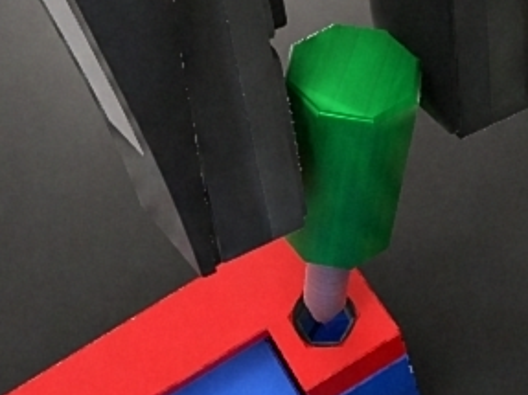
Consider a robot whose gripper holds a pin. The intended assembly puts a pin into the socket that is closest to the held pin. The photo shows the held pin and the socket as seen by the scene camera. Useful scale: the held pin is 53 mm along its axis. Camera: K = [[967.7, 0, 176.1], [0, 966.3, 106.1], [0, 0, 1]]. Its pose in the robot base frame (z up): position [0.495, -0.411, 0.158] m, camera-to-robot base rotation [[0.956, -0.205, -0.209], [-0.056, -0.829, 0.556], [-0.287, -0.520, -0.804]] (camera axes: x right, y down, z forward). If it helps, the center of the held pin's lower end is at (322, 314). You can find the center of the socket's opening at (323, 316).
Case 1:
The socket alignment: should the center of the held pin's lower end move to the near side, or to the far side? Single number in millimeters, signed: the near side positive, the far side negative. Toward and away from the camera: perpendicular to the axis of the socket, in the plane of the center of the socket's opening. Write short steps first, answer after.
Lower end at (322, 314), socket at (323, 316)
Gap along the axis ≈ 0.3 mm
Pushed straight in, it lands at (323, 315)
Its miss has a component of 1.0 px to the far side
Scale that way ≈ 6.55 px/mm
Offset = 1.0 / 6.55 = 0.2 mm
So: 0.2
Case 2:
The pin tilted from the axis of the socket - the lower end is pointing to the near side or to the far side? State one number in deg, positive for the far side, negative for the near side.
-3
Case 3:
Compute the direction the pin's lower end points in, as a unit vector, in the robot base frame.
[-0.24, -0.12, -0.96]
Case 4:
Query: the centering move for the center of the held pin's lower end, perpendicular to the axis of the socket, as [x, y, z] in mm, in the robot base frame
[0.0, -0.2, 0.0]
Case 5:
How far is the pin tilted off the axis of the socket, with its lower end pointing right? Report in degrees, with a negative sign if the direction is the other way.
-15
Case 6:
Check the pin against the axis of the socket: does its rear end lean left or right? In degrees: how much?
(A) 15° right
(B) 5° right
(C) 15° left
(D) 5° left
A
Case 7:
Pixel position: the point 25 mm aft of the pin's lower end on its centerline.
(334, 218)
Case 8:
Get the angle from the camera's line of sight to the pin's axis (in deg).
29
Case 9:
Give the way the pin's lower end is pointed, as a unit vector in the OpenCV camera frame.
[0.05, 0.65, 0.76]
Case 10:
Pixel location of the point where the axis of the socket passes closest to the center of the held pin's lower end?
(323, 315)
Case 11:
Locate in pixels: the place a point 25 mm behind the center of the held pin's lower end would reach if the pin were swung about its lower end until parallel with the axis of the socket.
(289, 245)
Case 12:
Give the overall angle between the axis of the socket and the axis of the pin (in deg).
16
